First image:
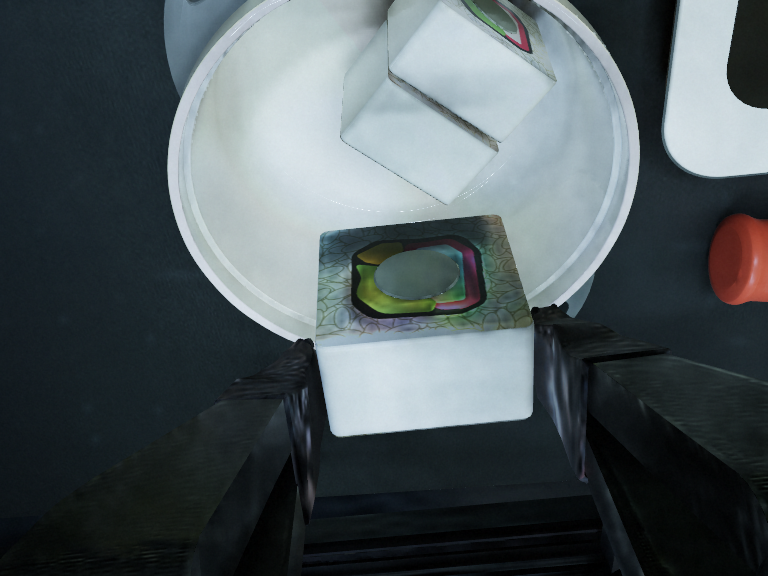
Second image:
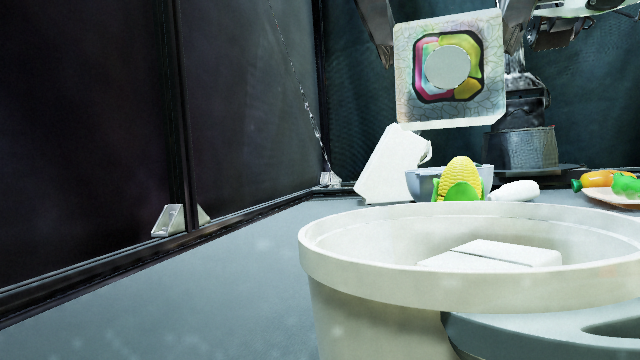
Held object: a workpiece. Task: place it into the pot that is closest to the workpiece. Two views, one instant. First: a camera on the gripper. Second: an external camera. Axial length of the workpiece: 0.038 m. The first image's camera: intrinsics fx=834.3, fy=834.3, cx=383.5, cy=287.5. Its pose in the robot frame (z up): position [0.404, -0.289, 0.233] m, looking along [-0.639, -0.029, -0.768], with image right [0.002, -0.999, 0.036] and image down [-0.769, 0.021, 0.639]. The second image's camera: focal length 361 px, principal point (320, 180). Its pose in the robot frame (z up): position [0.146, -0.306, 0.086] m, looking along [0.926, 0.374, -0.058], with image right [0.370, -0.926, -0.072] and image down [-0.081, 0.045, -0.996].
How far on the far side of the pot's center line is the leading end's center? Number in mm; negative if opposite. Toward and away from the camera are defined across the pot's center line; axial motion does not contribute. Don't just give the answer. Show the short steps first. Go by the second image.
The second image: leading end at (447, 124), pot at (453, 222)
The first image: leading end at (413, 265), pot at (404, 195)
Let g be the gap along the axis, d the offset away from the second image's camera, and s the offset to the right in the second image
s ≈ -0.1 mm
In the second image it looks 37.6 mm out along the axis: 0.98 g + 0.19 d = 37.6
In the first image it looks 14.7 mm out along the axis: 0.55 g - 0.83 d + 0.05 s = 14.7
Solving: g = 37.0 mm, d = 6.8 mm
Answer: 6.8

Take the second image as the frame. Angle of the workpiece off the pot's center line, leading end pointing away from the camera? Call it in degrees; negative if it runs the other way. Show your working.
Leading end at (447, 124)
30 mm back along its center line: (444, 47)
If it were straight, that would be at (443, 45)
The difference has a component of 1.7 px away from the camera
At about 0.7 px/mm, that's 1.7 / 0.7 = 2.4 mm
Its tail end leans asin(2.4 / 30) = 5° that way, so its leading end points toward the camera
Answer: -5

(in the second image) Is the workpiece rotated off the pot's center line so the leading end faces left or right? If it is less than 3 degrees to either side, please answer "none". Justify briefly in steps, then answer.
Leading end at (447, 124)
30 mm back along its center line: (444, 47)
If it were straight, that would be at (443, 45)
The difference has a component of 0.7 px right
At about 2.79 px/mm, that's 0.7 / 2.79 = 0.3 mm
Its tail end leans asin(0.3 / 30) = 1° that way, so its leading end points left
Answer: none

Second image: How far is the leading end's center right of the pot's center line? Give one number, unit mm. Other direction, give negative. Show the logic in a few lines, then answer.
Leading end at (447, 124), pot at (453, 222)
Gap along the axis ≈ 37.0 mm
Pushed straight in, it lands at (452, 218)
Its miss has a component of 0.1 px left
Scale that way ≈ 2.78 px/mm
Offset = 0.1 / 2.78 = 0.0 mm
Answer: 0.0

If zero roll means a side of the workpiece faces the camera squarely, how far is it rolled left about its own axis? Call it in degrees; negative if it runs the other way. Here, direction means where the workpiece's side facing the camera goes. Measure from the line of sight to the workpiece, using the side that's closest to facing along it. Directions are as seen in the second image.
-3
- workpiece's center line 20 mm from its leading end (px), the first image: (421, 323)
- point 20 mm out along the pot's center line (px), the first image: (409, 243)
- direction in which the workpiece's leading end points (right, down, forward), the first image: [-0.04, -0.58, 0.82]
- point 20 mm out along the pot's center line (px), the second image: (450, 168)
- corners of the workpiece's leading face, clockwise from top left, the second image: (396, 124), (506, 115), (495, 124), (401, 131)
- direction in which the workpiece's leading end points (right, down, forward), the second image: [0.04, 1.00, -0.01]
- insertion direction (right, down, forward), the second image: [0.07, 1.00, 0.06]
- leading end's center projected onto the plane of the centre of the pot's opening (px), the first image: (404, 172)

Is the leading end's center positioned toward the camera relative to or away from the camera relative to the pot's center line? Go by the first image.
toward

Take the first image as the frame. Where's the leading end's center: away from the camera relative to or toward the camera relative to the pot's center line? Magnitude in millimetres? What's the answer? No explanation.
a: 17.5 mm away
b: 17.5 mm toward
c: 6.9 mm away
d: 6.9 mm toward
d
